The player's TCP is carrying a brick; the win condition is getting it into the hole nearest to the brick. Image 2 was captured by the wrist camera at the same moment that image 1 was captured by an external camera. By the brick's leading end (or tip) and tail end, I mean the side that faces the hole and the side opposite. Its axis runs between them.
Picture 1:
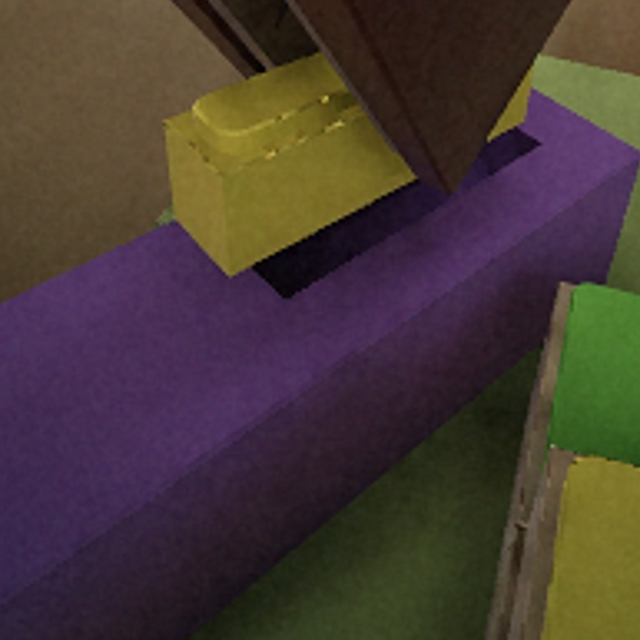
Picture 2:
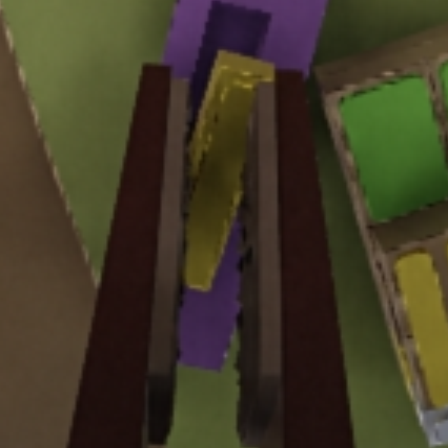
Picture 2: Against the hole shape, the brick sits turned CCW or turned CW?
CW
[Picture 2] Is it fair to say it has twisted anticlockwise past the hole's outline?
No
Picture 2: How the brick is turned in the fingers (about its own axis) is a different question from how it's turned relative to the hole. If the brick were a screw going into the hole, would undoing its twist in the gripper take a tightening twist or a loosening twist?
It would take a loosening twist of 13 degrees.
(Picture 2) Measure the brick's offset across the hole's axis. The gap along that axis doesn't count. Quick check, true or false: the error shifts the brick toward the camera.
False
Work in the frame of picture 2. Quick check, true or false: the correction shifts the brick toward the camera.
True
